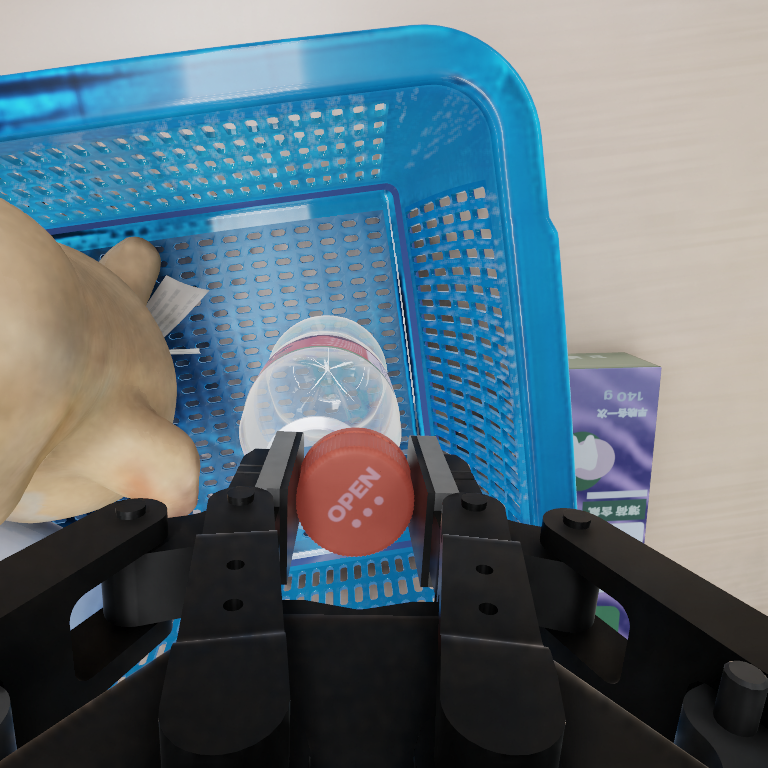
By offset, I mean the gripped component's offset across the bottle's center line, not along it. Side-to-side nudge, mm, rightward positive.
-11 mm
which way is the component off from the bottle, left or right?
right
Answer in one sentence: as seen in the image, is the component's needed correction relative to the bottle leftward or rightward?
Its needed correction is leftward.
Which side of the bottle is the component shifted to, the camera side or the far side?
The camera side, 6 mm.
